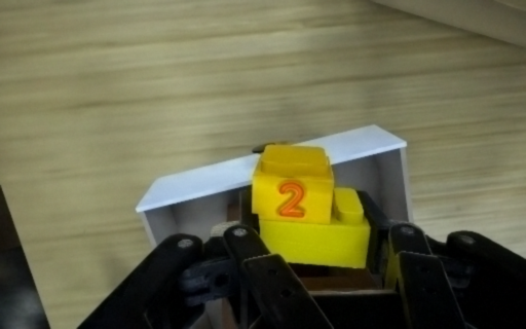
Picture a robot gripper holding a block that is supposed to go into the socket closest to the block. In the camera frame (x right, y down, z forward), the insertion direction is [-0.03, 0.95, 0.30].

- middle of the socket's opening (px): x=293, y=257
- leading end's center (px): x=306, y=244
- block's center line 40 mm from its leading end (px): x=312, y=161
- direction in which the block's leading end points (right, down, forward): [-0.03, 0.95, 0.31]
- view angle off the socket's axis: 58 deg
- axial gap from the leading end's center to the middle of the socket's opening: 1.94 cm
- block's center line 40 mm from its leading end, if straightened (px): x=312, y=161
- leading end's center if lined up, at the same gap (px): x=295, y=224
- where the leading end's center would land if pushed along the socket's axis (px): x=304, y=280
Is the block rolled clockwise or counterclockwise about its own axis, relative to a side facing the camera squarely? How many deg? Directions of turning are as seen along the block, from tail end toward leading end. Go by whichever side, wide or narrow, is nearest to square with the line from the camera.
counterclockwise, 3 deg
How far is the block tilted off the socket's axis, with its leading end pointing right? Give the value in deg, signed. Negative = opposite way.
0
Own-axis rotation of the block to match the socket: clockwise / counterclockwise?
counterclockwise
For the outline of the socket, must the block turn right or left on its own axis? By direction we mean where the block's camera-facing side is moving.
right
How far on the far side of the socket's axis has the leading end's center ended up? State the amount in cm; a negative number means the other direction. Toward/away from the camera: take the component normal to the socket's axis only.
-1.86
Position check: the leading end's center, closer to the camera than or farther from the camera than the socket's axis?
closer
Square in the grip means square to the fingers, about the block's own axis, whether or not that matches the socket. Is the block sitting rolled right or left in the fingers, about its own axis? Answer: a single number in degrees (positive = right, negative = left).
-9
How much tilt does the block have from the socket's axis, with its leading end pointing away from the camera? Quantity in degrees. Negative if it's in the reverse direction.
1
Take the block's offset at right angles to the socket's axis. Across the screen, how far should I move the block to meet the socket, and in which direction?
6.2 mm to the left
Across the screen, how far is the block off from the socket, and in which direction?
6.2 mm to the right
